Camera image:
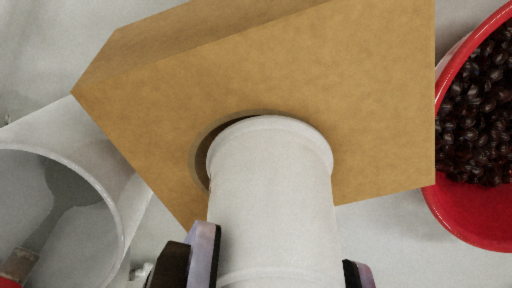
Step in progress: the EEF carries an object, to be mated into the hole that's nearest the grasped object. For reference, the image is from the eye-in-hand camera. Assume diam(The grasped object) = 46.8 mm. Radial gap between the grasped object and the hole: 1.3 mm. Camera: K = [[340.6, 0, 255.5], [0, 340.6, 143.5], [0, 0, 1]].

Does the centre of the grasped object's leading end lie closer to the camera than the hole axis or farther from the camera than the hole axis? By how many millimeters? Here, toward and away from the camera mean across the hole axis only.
2 mm closer
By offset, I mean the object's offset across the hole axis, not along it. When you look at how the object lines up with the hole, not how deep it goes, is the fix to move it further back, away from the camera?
Yes
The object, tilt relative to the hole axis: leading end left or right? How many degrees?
1.5° right
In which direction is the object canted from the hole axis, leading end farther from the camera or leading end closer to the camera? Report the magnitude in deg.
0.0°
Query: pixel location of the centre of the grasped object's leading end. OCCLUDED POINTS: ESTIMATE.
(269, 164)
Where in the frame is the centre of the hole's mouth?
(259, 167)
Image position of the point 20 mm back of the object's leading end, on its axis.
(270, 206)
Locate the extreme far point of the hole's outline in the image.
(262, 207)
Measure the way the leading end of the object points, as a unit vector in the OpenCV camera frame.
[0.01, -0.66, 0.75]
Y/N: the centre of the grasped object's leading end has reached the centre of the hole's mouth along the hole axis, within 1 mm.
Yes
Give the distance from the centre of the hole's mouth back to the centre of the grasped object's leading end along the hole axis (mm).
1
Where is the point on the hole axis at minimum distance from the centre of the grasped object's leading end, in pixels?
(259, 168)
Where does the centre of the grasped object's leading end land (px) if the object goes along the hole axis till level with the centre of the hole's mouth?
(269, 163)
